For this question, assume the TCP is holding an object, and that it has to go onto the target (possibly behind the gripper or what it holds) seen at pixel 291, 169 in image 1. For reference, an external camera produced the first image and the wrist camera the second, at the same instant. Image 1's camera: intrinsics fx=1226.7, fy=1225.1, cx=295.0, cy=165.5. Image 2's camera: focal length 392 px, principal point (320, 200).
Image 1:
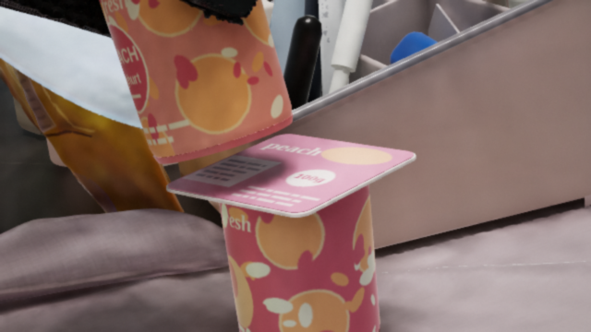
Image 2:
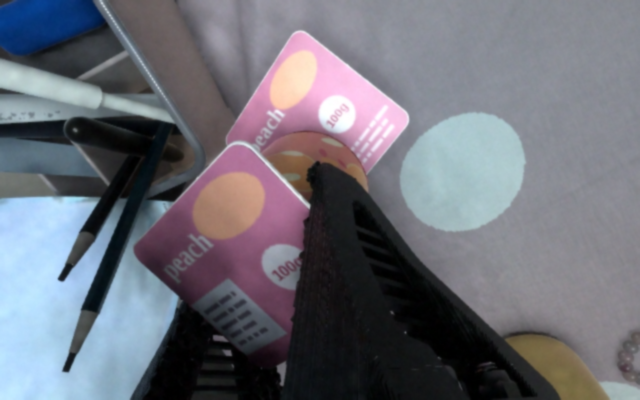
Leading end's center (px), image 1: (225, 141)
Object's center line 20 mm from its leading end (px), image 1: (207, 83)
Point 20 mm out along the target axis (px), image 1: (284, 112)
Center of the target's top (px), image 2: (313, 130)
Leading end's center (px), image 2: (313, 182)
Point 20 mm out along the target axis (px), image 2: (306, 137)
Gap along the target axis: 12.3 mm
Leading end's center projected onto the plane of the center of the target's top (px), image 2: (317, 175)
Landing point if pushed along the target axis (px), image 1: (229, 176)
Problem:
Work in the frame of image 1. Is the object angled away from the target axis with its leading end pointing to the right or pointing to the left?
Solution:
Right
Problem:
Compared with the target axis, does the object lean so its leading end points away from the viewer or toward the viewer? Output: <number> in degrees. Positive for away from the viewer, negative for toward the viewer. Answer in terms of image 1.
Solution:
-10
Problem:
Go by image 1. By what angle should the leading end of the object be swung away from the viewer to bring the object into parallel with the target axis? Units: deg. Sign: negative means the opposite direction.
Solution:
10
